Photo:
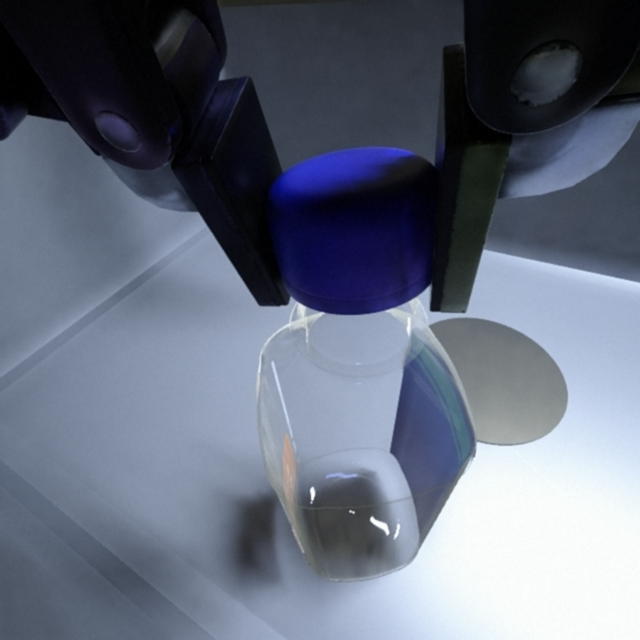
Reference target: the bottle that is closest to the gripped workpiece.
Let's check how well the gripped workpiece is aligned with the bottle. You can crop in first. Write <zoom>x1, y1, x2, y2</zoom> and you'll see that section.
<zoom>210, 140, 530, 460</zoom>
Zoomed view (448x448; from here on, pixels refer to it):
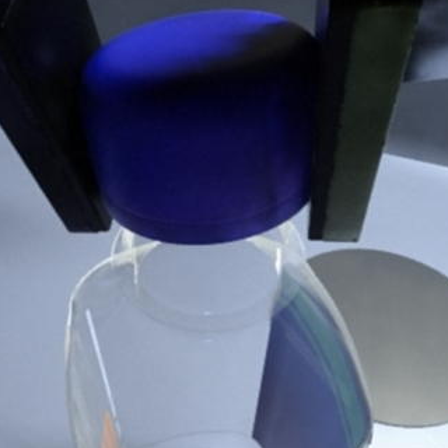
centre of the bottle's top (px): (207, 242)
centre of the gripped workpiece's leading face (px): (206, 178)
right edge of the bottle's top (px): (298, 243)
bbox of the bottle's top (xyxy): [118, 187, 298, 312]
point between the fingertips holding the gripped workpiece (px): (214, 185)
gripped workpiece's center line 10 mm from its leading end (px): (200, 114)
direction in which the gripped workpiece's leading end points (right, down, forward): [0.15, 0.75, 0.65]
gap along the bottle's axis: 15 mm
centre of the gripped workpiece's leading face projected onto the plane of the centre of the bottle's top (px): (206, 249)
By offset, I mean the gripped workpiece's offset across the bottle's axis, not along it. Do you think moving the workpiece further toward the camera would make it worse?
Yes
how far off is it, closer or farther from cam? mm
closer, 2 mm
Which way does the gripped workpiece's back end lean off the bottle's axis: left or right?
left
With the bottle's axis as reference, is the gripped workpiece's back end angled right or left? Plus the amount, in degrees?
5° left
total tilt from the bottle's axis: 7°
